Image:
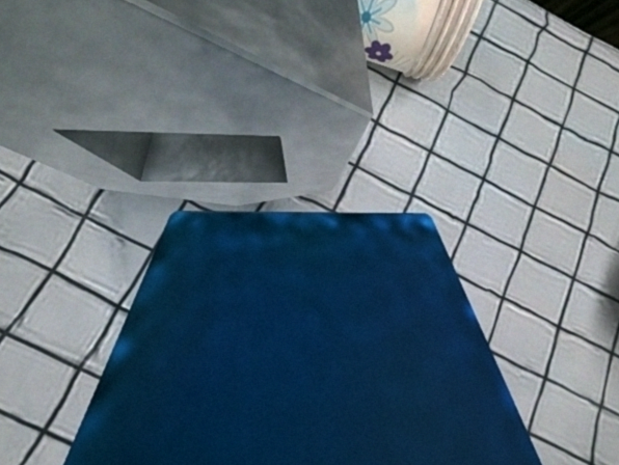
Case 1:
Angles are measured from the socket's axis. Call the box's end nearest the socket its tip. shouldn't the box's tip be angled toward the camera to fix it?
yes
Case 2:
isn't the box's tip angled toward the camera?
no
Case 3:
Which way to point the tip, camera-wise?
Toward the camera.
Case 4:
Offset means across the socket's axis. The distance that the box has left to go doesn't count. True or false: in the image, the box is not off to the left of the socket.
True
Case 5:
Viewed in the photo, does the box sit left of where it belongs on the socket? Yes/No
No
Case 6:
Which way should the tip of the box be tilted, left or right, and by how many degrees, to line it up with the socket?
Left, 4 degrees
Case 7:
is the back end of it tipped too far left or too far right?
left
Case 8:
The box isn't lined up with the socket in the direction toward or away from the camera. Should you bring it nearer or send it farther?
Farther
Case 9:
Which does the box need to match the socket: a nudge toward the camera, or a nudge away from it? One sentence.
It needs a nudge away from the camera.
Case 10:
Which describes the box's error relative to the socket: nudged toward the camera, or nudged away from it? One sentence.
It's nudged toward the camera.
